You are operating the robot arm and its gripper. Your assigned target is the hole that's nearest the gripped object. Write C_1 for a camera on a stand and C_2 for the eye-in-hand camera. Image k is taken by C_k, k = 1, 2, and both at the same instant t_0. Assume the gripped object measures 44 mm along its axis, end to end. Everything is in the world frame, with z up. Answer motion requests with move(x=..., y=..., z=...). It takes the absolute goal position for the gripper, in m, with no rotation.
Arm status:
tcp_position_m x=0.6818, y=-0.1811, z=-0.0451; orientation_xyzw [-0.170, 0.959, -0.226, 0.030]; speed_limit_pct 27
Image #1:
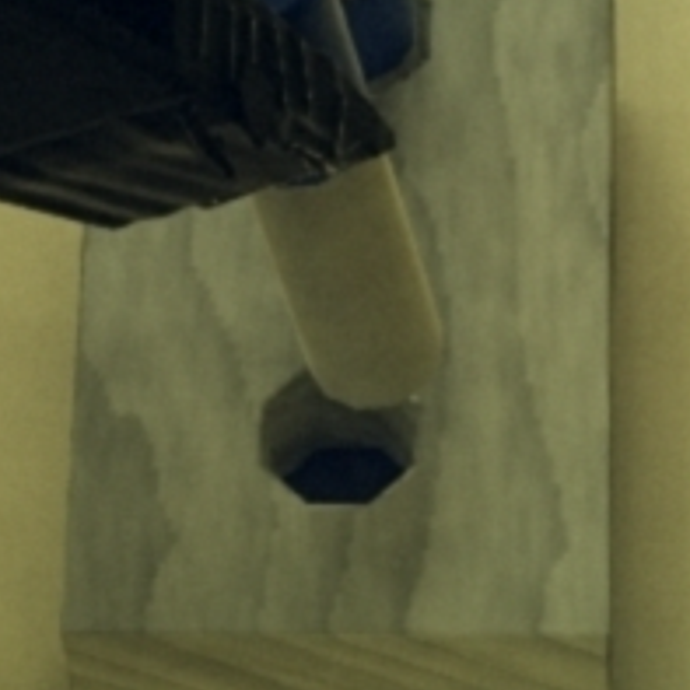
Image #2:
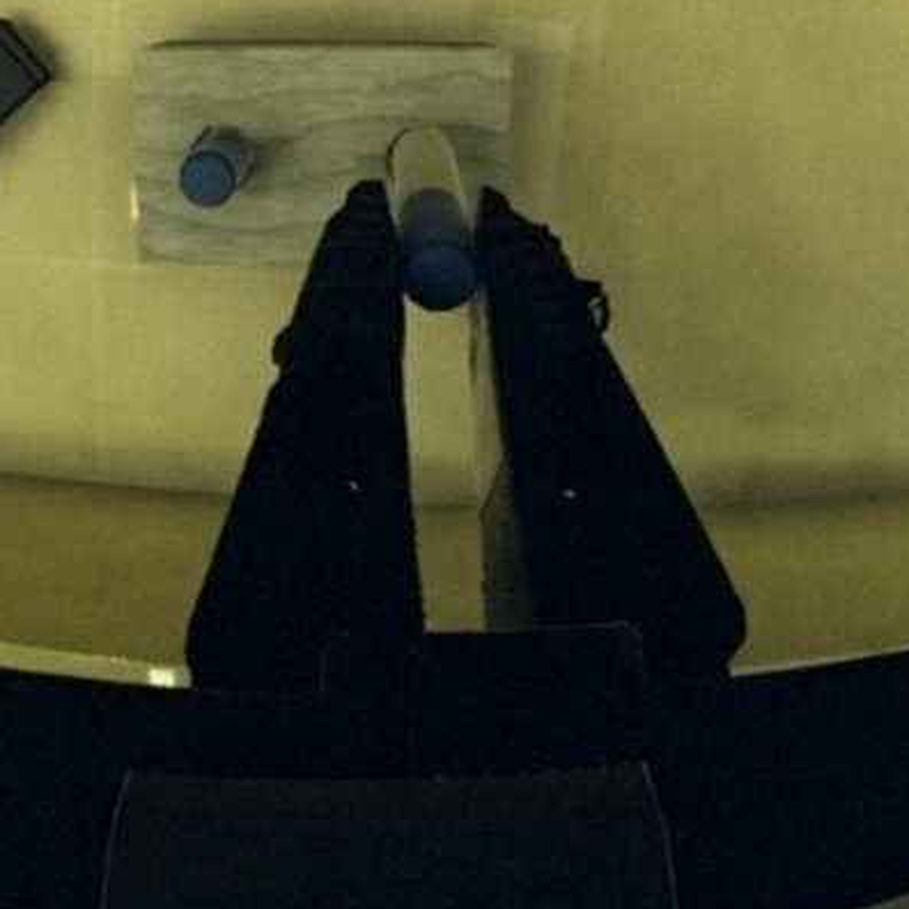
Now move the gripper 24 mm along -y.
move(x=0.6818, y=-0.2051, z=-0.0451)
